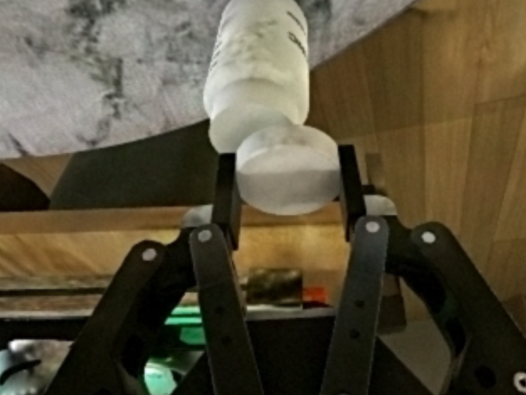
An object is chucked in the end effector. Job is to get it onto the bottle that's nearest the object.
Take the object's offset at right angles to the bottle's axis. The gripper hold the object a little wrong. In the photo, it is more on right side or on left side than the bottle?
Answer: Right side

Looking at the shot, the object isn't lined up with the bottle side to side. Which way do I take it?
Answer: Left
